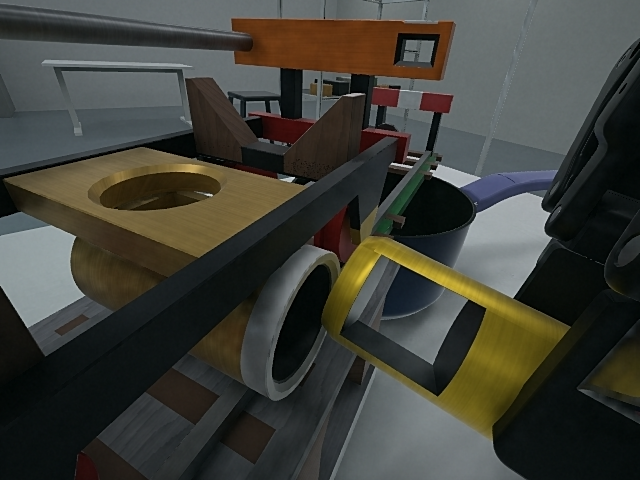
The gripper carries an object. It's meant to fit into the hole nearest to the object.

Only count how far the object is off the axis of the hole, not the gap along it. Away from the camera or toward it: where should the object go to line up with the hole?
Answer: Toward it

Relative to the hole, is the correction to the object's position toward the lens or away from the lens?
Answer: Toward the lens

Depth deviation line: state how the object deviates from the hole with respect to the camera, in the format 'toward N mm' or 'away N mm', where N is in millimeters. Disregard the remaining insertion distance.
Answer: away 3.4 mm

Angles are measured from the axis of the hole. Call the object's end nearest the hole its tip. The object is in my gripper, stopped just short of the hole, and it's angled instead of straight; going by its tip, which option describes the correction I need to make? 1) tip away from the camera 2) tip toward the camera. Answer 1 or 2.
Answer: 1

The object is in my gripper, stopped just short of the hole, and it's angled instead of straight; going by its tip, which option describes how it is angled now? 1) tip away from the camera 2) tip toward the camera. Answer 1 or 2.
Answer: 2

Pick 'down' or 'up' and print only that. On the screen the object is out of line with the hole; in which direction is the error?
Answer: up

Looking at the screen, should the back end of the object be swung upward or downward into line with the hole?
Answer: upward
